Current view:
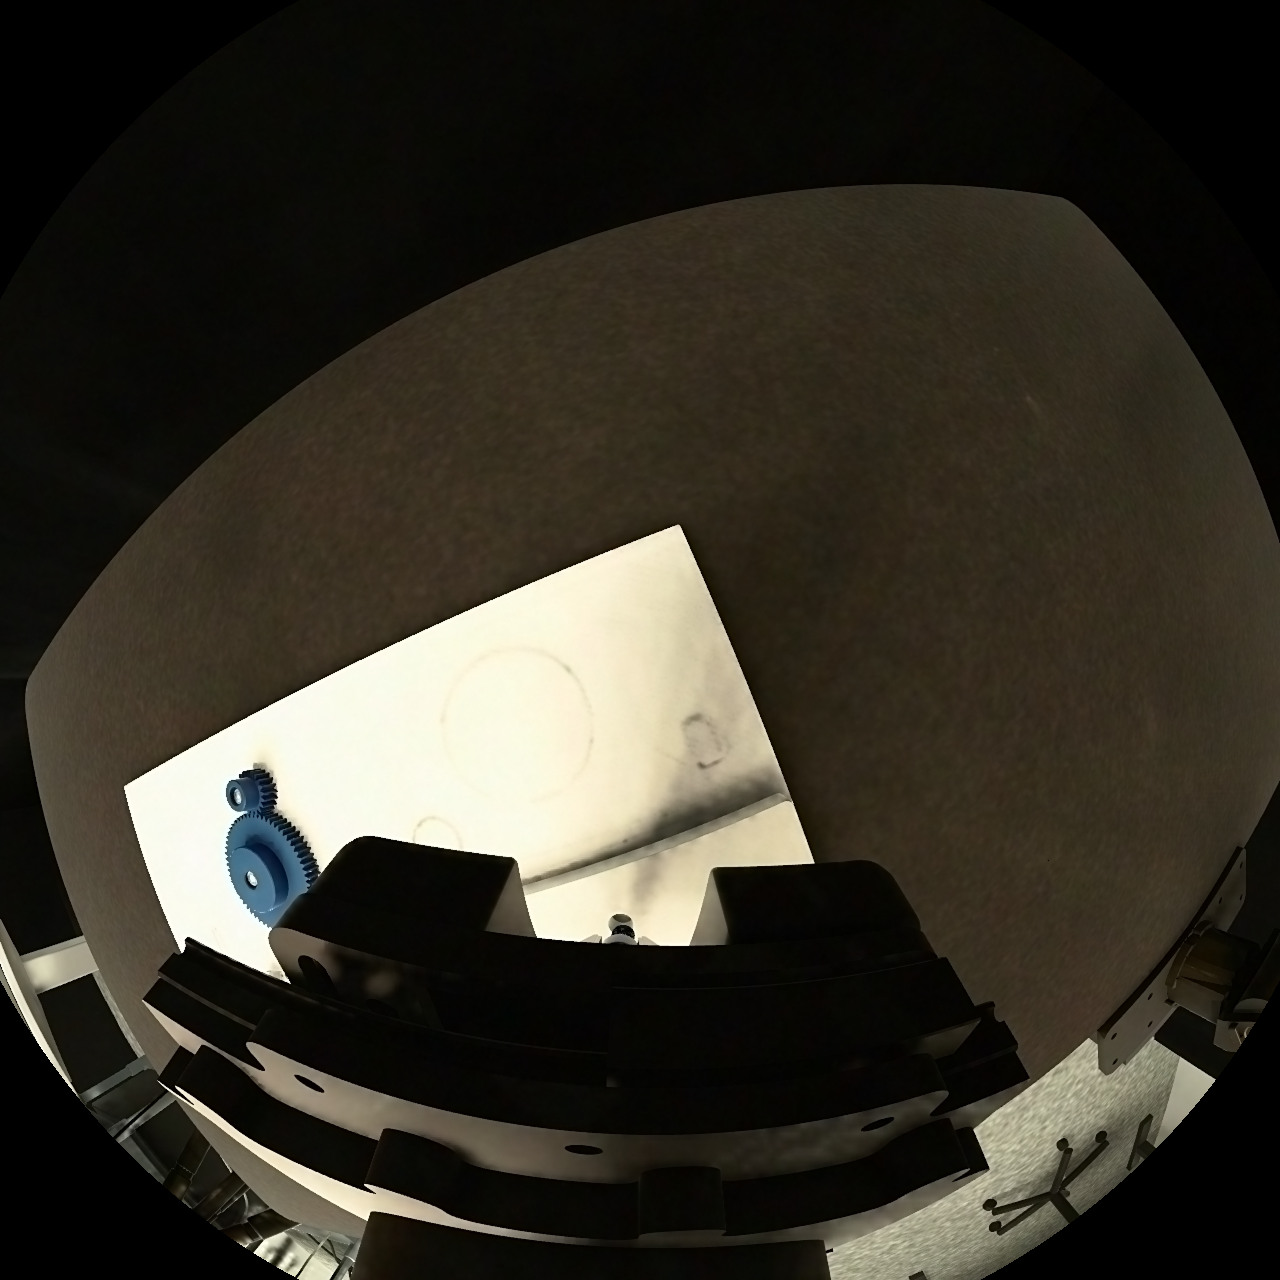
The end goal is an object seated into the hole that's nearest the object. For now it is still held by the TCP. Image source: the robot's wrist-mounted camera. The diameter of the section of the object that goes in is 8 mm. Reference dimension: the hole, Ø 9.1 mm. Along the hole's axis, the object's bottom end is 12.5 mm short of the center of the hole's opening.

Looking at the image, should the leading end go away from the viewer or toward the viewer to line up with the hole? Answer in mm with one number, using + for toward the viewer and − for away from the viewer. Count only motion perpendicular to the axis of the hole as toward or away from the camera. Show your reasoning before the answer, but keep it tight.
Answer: Leading end at (623, 934), hole at (620, 924)
Gap along the axis ≈ 12.5 mm
Pushed straight in, it lands at (625, 920)
Its miss has a component of 5.3 px toward the viewer
Scale that way ≈ 2.3 px/mm
Offset = 5.3 / 2.3 = 2.3 mm
So: -2.3

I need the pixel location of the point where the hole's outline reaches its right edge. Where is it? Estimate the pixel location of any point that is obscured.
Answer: (633, 926)

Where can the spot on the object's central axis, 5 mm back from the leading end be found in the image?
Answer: (622, 939)

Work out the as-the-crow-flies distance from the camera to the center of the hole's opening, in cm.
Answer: 19.6 cm

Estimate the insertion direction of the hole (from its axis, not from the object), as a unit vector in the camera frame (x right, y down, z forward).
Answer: [0.04, 0.11, 0.99]

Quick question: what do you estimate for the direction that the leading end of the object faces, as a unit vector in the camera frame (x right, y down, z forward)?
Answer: [0.03, 0.26, 0.97]

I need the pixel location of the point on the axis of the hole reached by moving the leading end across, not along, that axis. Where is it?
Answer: (618, 939)

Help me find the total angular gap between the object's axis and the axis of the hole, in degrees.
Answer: 9 degrees
